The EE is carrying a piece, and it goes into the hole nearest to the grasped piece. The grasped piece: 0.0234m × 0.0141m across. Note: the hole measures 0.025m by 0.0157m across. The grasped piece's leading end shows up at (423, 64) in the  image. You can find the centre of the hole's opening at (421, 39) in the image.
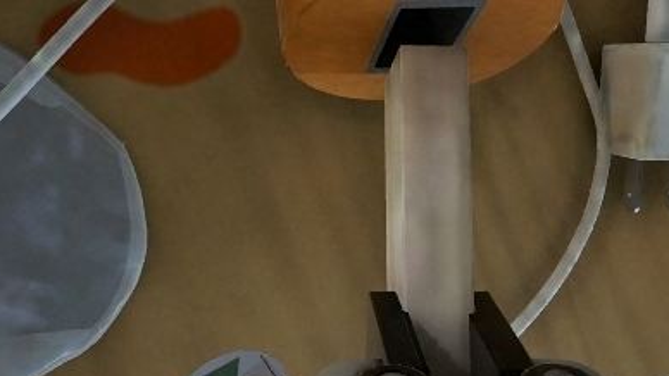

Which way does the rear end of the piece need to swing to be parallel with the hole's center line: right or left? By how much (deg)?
8° right

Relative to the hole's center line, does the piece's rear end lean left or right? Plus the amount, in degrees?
8° left

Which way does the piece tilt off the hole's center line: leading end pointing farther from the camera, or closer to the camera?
closer

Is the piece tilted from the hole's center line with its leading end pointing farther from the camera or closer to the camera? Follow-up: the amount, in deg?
7° closer

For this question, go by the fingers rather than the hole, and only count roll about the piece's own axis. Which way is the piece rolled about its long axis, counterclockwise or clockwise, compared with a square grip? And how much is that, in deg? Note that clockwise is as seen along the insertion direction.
1° clockwise

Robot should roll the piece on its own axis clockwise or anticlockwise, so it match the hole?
clockwise

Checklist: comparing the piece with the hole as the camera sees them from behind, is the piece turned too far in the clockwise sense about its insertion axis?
No

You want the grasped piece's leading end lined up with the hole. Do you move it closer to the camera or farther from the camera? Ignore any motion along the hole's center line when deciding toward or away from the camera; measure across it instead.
closer

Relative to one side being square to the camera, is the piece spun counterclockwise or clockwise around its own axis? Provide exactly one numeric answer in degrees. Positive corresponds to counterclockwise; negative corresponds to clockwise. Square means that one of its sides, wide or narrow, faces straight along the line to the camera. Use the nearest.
-11

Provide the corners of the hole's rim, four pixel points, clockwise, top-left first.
(400, 8), (476, 6), (439, 66), (373, 68)

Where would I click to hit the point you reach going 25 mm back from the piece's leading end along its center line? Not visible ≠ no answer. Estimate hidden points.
(425, 177)

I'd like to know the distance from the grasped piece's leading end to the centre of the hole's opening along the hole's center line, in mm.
4.1

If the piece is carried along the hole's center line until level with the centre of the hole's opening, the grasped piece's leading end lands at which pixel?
(420, 47)
